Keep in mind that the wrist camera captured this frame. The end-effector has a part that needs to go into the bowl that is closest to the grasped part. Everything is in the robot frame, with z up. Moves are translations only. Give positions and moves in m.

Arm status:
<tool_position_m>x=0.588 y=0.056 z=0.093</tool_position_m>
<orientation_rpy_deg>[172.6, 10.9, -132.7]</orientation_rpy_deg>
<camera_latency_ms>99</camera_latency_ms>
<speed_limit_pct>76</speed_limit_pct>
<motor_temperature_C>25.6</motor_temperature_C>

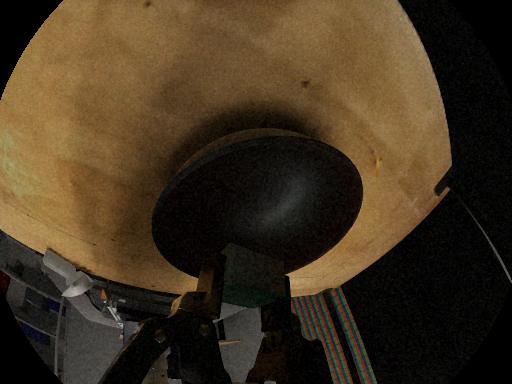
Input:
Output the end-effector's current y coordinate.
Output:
0.056
